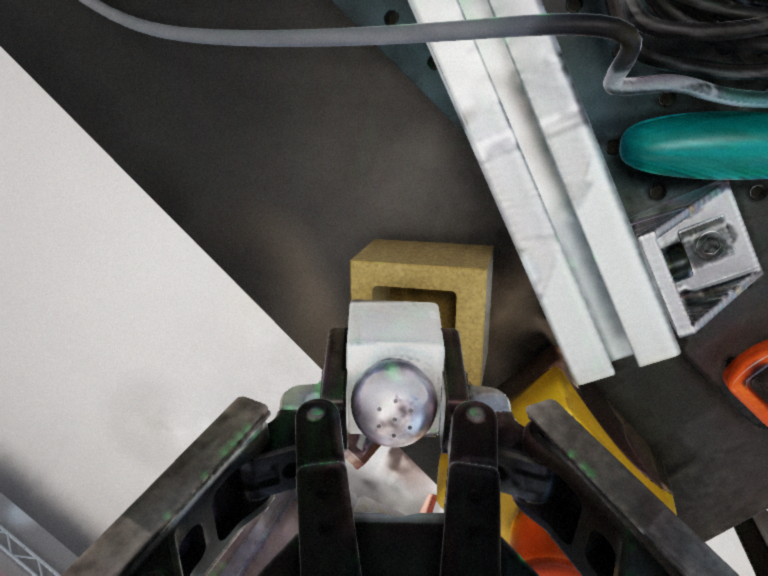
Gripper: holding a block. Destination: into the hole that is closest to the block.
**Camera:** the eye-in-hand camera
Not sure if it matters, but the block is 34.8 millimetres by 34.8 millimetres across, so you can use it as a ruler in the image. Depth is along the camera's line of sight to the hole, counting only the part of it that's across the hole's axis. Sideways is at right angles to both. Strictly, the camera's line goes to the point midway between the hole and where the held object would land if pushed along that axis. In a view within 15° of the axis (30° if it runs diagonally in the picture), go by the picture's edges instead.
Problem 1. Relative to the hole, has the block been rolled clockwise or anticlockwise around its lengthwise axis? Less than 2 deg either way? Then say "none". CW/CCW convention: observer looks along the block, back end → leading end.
none

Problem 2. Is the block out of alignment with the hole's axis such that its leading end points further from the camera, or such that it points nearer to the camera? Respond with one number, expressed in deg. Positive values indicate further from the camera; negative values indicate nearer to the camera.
13

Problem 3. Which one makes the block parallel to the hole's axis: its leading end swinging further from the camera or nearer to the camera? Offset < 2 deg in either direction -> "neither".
Nearer

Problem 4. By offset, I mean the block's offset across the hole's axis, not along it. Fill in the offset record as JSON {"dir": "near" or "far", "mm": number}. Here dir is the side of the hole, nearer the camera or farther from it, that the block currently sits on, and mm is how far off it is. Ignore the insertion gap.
{"dir": "far", "mm": 2.9}

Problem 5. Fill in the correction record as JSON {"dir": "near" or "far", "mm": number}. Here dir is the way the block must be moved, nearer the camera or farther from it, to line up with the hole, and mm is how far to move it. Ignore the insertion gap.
{"dir": "near", "mm": 2.9}

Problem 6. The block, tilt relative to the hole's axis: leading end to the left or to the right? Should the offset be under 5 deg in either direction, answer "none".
Left

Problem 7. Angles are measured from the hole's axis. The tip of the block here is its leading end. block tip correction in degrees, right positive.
8

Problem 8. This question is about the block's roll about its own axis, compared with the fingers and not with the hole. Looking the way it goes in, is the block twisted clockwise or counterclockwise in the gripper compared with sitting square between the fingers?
It's twisted clockwise in the gripper.

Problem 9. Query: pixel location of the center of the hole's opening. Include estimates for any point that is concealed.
[413, 328]

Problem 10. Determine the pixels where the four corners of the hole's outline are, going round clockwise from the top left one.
[372, 285], [456, 291], [453, 371], [372, 362]

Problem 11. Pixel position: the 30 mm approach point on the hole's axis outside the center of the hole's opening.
[397, 357]

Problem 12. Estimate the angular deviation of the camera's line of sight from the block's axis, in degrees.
15 deg

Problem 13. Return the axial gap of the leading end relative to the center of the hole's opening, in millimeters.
16.0 mm

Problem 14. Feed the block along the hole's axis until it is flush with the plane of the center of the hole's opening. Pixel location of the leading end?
[400, 328]

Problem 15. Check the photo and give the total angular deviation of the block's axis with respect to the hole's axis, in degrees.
16 deg
